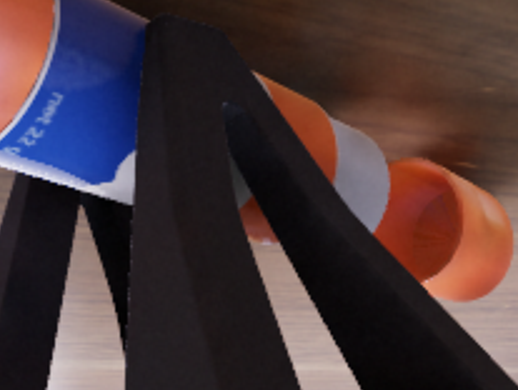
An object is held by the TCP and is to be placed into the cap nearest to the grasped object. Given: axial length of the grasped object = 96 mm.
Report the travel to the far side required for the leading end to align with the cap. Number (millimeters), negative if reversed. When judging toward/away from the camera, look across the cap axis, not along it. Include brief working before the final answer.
Leading end at (335, 190), cap at (405, 219)
Gap along the axis ≈ 28.8 mm
Pushed straight in, it lands at (412, 222)
Its miss has a component of 7.5 px to the near side
Scale that way ≈ 4.11 px/mm
Offset = 7.5 / 4.11 = 1.8 mm
So: +1.8
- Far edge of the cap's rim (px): (360, 200)
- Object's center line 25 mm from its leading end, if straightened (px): (253, 156)
